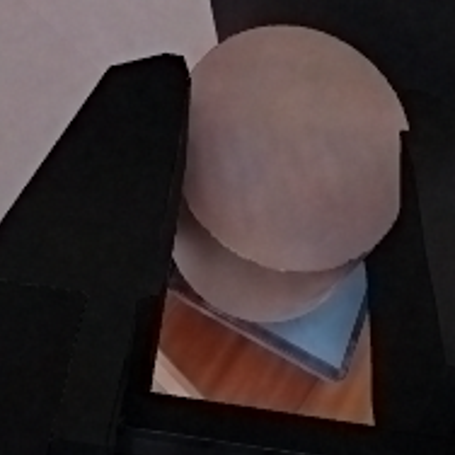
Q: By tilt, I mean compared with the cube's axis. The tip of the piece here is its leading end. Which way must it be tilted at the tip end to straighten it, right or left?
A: right
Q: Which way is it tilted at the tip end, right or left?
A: left
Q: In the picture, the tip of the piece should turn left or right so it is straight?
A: right
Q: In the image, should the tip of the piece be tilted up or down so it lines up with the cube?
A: up
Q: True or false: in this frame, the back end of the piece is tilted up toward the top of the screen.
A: True
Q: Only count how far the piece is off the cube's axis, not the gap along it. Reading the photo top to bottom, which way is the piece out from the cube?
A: Toward the top
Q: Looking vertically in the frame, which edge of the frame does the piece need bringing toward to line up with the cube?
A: The bottom edge
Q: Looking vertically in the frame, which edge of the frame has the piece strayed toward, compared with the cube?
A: The top edge
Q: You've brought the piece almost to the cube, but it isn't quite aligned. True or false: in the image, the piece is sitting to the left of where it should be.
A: True
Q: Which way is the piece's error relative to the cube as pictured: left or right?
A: Left
